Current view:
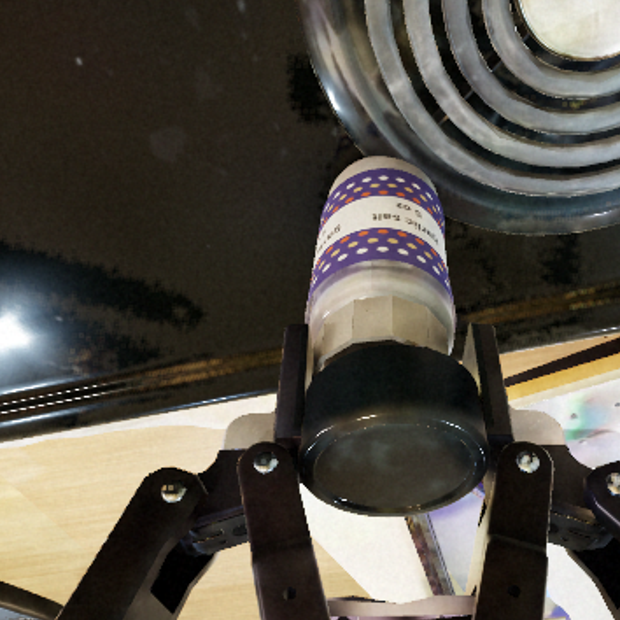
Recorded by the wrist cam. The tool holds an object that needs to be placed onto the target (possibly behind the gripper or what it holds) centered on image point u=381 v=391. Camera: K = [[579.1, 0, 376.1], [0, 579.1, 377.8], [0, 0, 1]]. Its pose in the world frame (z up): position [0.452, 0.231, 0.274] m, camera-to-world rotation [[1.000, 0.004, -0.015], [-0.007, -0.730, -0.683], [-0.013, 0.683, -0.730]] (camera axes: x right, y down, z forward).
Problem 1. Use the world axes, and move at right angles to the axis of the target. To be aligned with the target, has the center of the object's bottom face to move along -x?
yes

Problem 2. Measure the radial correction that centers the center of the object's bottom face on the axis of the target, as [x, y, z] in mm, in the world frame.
[-3.1, -3.4, 0.0]

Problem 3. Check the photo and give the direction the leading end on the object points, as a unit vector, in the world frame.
[-0.02, 0.08, -1.00]

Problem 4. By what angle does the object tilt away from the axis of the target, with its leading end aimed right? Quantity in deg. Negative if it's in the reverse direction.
-1

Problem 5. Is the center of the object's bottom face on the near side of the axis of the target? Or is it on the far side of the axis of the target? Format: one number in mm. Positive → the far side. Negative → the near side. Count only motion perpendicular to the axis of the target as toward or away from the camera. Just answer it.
-3.4

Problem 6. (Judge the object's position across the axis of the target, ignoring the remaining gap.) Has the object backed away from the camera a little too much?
No

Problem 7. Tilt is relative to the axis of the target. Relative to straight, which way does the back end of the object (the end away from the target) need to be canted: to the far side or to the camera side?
Camera side

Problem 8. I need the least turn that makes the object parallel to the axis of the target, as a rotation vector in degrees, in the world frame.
[-5, -1, 0]
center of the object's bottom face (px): (392, 403)
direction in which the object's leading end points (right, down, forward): [-0.01, -0.74, 0.67]
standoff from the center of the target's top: 7.9 mm
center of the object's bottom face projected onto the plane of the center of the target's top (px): (392, 382)
